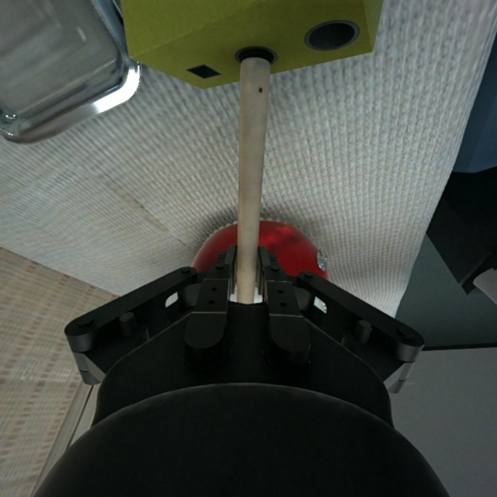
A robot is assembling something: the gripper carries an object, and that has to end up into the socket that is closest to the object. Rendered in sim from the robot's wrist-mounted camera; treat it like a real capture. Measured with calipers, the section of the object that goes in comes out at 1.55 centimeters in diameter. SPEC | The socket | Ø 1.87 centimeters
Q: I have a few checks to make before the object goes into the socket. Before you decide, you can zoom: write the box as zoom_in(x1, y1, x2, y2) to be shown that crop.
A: zoom_in(150, 0, 340, 190)
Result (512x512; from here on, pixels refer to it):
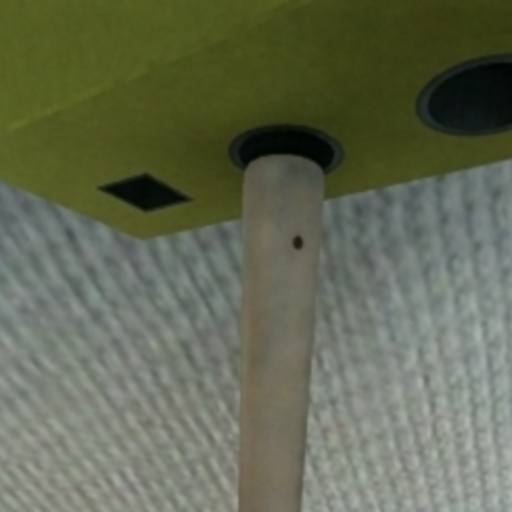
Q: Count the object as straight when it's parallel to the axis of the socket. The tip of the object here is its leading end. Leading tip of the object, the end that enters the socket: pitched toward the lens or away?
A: Toward the lens
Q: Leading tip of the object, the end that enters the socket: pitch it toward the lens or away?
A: Away
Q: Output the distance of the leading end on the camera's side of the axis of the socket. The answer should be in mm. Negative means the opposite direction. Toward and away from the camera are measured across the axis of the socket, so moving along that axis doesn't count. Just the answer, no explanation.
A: 4.2
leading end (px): (284, 164)
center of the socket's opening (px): (286, 155)
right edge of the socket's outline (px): (334, 157)
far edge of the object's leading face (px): (284, 176)
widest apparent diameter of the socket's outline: 96 px
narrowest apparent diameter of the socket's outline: 47 px
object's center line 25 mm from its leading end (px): (278, 320)
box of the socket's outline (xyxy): [238, 130, 334, 177]
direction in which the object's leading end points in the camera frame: [0.04, -0.88, -0.48]
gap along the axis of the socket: 2.9 mm
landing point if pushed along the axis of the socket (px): (285, 144)
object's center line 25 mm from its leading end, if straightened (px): (279, 318)
